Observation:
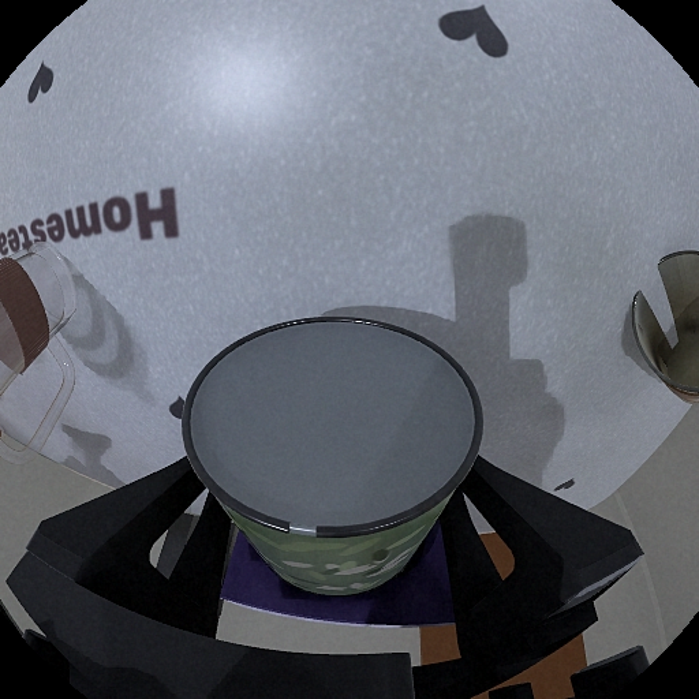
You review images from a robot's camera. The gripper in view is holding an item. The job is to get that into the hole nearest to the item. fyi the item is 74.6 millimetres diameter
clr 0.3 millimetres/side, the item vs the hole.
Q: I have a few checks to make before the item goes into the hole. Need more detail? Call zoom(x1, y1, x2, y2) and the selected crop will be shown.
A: zoom(130, 319, 510, 699)
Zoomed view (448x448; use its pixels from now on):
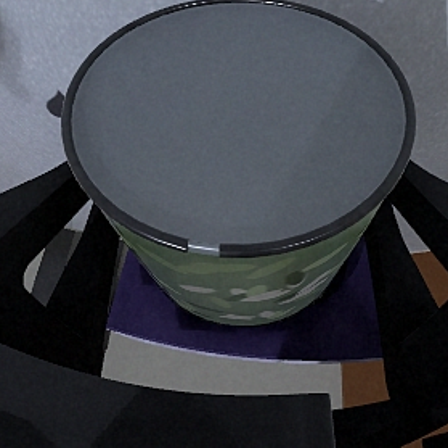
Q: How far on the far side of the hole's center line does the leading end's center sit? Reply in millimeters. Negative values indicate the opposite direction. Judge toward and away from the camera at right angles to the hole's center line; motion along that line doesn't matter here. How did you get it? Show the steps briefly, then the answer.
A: Leading end at (243, 234), hole at (269, 224)
Gap along the axis ≈ 4.2 mm
Pushed straight in, it lands at (243, 238)
Its miss has a component of 14.4 px toward the camera
Scale that way ≈ 2.3 px/mm
Offset = 14.4 / 2.3 = 6.3 mm
=> -6.3
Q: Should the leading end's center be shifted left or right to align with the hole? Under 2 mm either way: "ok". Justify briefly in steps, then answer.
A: Leading end at (243, 234), hole at (269, 224)
Gap along the axis ≈ 4.2 mm
Pushed straight in, it lands at (243, 238)
Its miss has a component of 26.3 px left
Scale that way ≈ 2.62 px/mm
Offset = 26.3 / 2.62 = 10.0 mm
=> right
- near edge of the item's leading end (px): (238, 330)
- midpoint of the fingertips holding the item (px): (241, 150)
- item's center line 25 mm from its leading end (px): (241, 203)
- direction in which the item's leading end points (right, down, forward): [-0.02, 0.82, 0.57]
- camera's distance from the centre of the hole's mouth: 14.4 cm
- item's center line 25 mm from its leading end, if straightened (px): (241, 204)
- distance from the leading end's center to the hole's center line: 11.9 mm
